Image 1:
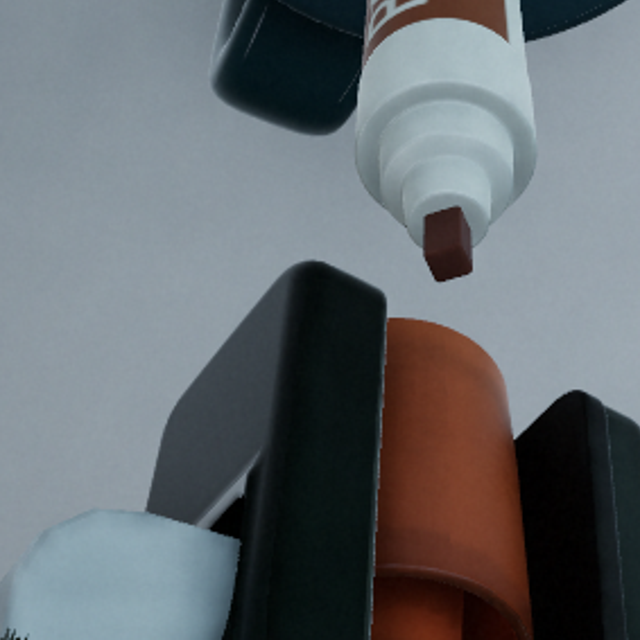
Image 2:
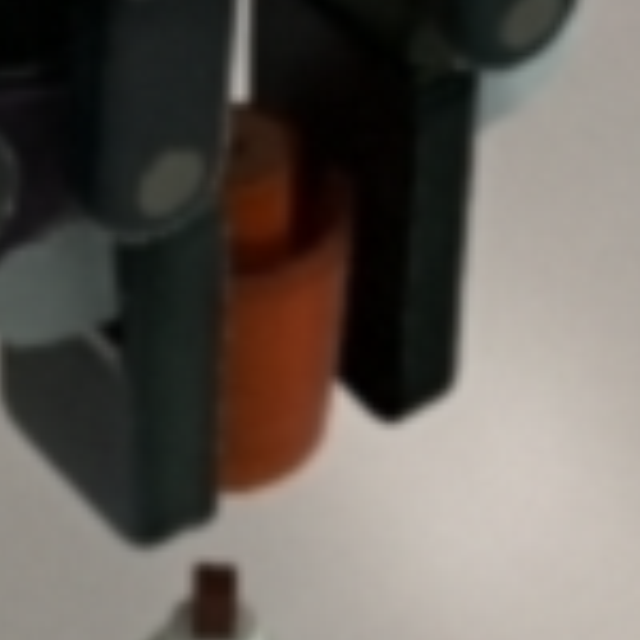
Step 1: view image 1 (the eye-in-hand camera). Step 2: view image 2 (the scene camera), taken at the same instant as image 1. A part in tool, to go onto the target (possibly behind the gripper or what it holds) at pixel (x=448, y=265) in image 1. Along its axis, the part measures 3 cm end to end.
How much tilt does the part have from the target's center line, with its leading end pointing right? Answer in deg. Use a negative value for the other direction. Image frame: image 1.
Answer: 0

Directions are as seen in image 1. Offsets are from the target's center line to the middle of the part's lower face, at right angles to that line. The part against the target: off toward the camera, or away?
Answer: away

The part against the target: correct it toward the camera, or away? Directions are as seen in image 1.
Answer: toward the camera

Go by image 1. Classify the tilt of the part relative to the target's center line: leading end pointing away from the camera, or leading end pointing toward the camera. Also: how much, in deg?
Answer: Away, 1°
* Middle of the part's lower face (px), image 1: (395, 401)
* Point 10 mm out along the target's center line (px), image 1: (449, 340)
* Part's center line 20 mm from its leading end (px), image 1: (390, 597)
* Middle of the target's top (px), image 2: (215, 578)
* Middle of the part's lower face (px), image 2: (217, 411)
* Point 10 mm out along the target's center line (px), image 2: (217, 499)
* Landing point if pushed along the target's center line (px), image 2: (214, 535)
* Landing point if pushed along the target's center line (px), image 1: (398, 281)

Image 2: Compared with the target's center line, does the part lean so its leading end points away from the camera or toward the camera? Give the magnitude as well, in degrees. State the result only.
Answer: 0°
